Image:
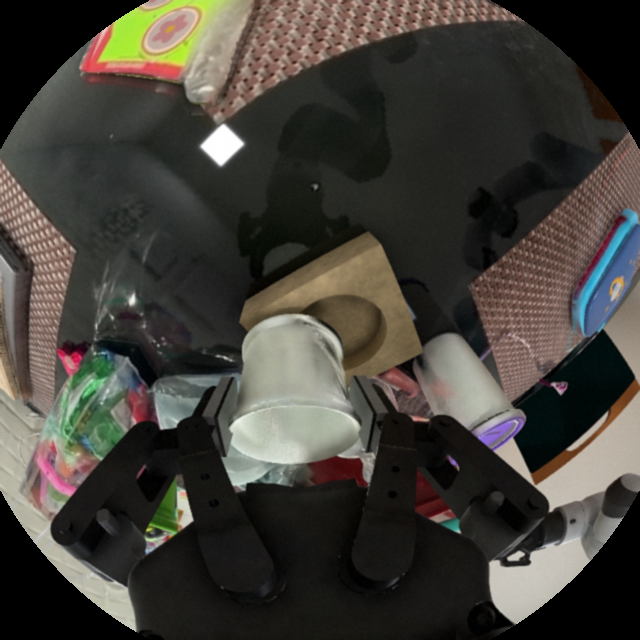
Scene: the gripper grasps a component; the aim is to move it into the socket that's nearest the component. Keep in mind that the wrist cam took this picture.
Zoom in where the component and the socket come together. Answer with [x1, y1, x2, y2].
[110, 220, 440, 550]
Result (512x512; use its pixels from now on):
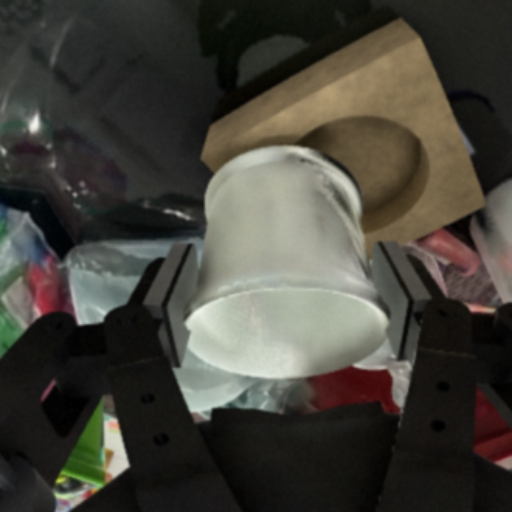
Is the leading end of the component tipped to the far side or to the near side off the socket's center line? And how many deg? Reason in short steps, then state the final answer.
If it were straight, the component would be seen about 43° from end-on
It's seen about 45° from end-on
Its rear end leans 45 - 43 = 2° to the far side, so its leading end points to the near side
Answer: Near side, 2°
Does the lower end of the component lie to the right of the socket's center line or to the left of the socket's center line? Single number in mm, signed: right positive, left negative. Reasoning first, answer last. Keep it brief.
Leading end at [284, 206], socket at [355, 183]
Gap along the axis ≈ 7.1 mm
Pushed straight in, it lands at [283, 195]
Its miss has a component of 72.4 px left
Scale that way ≈ 2.36 px/mm
Offset = 72.4 / 2.36 = 30.7 mm
Answer: -30.7
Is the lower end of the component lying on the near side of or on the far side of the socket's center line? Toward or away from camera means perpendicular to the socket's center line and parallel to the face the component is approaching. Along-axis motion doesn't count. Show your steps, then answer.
Leading end at [284, 206], socket at [355, 183]
Gap along the axis ≈ 7.1 mm
Pushed straight in, it lands at [283, 195]
Its miss has a component of 3.3 px to the far side
Scale that way ≈ 1.8 px/mm
Offset = 3.3 / 1.8 = 1.8 mm
Answer: Far side
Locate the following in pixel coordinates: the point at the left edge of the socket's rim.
[277, 193]
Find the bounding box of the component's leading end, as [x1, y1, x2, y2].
[206, 143, 361, 254]
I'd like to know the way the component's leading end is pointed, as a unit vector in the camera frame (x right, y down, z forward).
[-0.08, -0.60, 0.80]
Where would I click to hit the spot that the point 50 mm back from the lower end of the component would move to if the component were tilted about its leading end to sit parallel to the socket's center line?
[287, 310]
